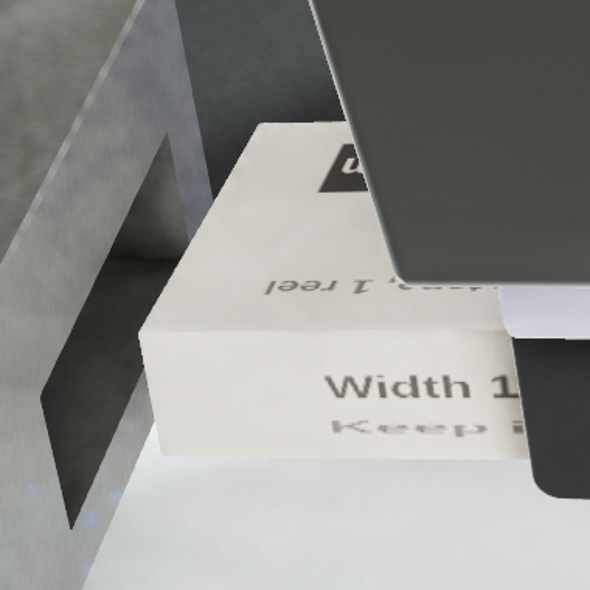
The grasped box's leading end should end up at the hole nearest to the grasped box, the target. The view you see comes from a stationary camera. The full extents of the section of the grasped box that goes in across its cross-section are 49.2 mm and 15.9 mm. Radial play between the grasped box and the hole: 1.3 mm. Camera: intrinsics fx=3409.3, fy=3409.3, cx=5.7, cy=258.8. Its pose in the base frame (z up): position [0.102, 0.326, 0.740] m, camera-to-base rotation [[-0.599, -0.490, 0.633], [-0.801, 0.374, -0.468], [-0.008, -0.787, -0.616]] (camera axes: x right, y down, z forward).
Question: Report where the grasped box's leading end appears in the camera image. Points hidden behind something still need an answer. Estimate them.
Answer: (210, 282)
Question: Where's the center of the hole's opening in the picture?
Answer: (120, 323)
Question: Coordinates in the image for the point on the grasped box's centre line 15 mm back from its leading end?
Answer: (338, 282)
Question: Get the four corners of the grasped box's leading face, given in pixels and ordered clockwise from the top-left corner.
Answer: (256, 122), (276, 238), (160, 457), (136, 332)
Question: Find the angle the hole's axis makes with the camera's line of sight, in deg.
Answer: 71°
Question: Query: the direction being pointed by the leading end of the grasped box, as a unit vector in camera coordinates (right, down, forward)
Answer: [-0.93, 0.00, 0.37]
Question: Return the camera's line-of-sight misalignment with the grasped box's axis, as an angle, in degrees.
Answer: 72°
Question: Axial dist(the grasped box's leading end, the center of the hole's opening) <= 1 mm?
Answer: No
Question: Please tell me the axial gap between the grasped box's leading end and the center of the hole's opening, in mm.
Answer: 9.4 mm
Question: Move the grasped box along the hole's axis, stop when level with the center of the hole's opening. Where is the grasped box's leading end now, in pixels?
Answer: (131, 281)
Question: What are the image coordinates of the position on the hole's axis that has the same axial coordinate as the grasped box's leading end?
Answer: (200, 325)
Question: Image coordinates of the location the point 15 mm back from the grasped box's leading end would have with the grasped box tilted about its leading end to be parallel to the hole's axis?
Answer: (338, 285)
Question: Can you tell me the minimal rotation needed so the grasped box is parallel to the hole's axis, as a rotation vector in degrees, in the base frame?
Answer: [1, -1, 0]
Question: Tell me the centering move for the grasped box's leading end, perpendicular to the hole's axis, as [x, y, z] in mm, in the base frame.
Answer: [-3.7, 4.5, -1.6]
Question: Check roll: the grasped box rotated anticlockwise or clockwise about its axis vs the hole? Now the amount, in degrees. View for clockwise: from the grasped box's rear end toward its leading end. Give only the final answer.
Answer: Clockwise, 6°
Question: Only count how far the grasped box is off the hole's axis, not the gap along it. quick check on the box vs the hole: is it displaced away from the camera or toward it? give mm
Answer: away from the camera, 3.6 mm
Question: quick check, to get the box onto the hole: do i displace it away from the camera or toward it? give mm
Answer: toward the camera, 3.6 mm
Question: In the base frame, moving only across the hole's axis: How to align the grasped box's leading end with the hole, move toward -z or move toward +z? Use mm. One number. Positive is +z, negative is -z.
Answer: -1.6
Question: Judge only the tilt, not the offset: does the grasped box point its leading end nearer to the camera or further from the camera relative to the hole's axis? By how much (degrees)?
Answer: Further, 1°
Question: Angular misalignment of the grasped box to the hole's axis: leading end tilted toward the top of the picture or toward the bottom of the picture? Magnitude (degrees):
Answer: Down, 1°
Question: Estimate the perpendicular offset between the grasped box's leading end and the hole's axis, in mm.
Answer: 6.0 mm
